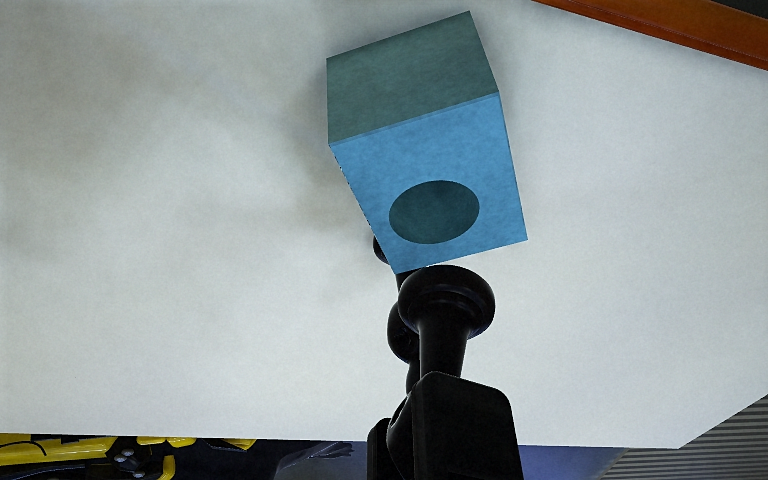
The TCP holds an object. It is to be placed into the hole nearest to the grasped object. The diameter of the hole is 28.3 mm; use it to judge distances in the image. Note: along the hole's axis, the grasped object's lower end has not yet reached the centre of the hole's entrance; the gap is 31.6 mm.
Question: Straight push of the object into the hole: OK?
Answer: Not yet. Tilt the object's tail end 11° to the right and 9° away from the viewer, pivoting on its leading end. Move the object 0.8 mm to the right. Then slide it straight in.
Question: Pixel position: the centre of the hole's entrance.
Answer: (434, 214)
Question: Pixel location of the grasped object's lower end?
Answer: (446, 296)
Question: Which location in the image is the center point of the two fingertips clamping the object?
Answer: (433, 410)
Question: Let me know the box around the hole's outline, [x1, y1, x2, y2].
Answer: [388, 180, 479, 243]
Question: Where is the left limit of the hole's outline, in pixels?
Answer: (389, 222)
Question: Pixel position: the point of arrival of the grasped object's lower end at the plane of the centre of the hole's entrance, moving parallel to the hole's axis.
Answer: (431, 213)
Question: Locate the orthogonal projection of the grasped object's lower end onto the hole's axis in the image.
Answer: (449, 296)
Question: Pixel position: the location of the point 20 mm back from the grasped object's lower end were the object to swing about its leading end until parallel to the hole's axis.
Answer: (458, 361)
